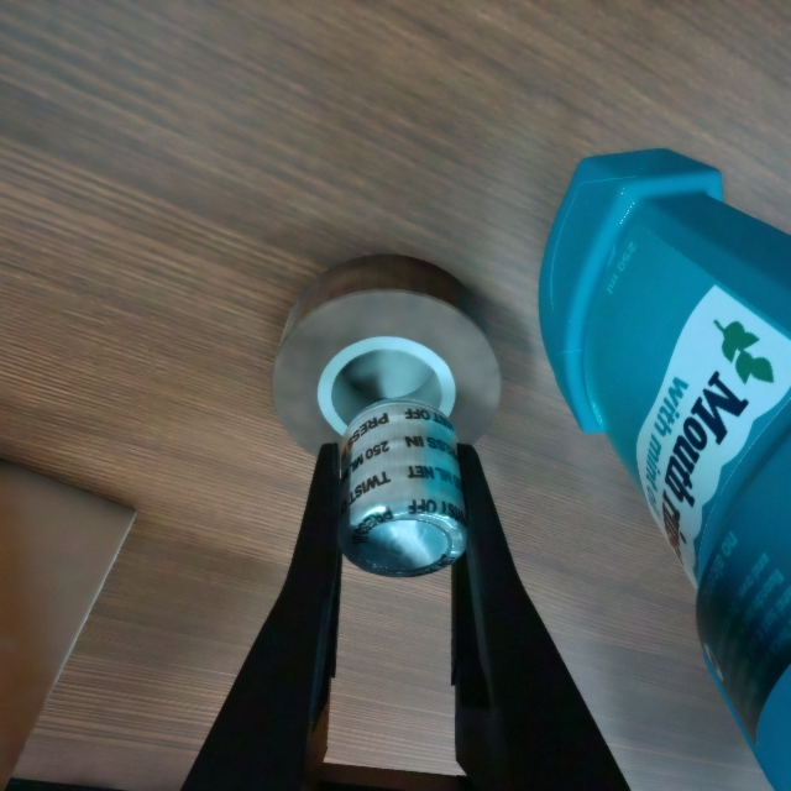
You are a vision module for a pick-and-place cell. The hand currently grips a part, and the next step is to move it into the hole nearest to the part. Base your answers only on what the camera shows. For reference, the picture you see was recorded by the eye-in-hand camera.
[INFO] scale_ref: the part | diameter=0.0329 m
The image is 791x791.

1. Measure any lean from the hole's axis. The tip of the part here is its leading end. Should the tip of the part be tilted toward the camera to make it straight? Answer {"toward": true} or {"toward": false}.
{"toward": false}
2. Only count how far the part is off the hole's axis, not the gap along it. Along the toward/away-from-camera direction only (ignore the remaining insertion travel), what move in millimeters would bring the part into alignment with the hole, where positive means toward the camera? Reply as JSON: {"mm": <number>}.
{"mm": 4.5}
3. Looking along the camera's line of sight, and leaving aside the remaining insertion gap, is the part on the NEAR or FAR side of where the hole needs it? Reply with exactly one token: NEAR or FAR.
FAR
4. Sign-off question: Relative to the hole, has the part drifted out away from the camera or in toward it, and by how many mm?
Out away from the camera, 4.5 mm
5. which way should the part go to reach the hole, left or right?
left
